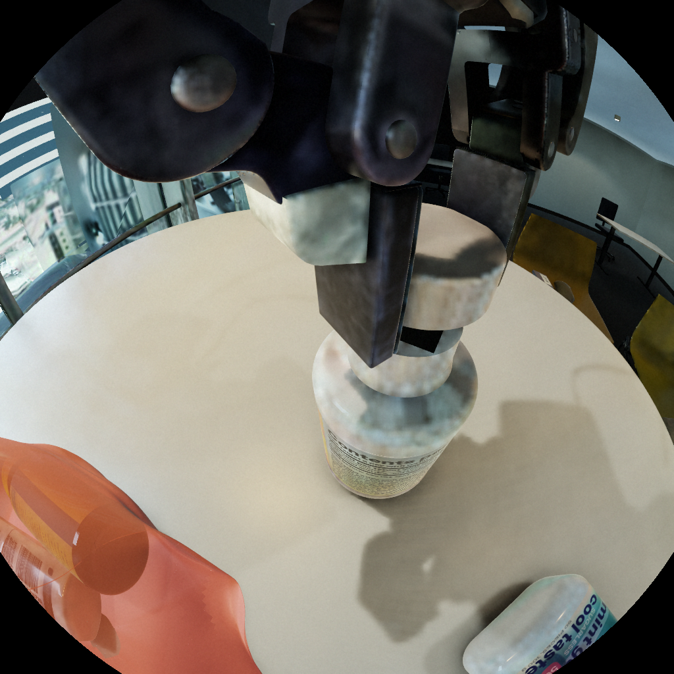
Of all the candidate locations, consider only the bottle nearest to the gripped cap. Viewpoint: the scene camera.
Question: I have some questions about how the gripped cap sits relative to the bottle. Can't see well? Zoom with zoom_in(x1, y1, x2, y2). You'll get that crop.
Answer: zoom_in(290, 190, 520, 420)
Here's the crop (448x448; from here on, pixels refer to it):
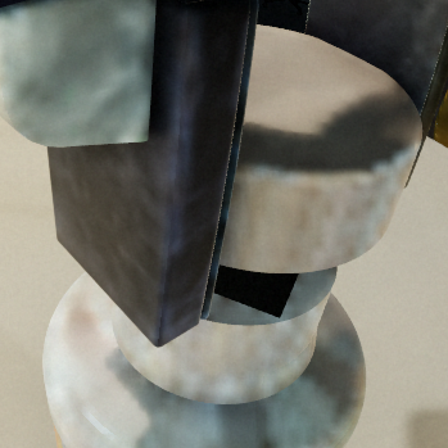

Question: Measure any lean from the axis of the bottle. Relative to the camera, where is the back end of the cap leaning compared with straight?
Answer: Toward the camera

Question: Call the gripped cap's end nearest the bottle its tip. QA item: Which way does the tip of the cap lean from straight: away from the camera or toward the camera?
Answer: The tip leans 5° away from the camera.

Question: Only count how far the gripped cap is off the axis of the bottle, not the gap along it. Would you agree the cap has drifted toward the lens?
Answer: No

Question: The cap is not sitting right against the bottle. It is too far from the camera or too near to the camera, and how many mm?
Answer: Too far from the camera, by 4.2 mm.
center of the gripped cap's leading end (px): (252, 164)
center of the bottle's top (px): (230, 241)
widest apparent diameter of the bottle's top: 221 px
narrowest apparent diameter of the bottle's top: 141 px
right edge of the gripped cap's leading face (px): (392, 194)
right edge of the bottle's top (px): (338, 264)
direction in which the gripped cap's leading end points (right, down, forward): [0.05, 0.66, 0.75]
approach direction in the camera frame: [0.03, 0.72, 0.69]
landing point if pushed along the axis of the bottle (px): (241, 225)
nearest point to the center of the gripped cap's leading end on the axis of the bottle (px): (240, 179)
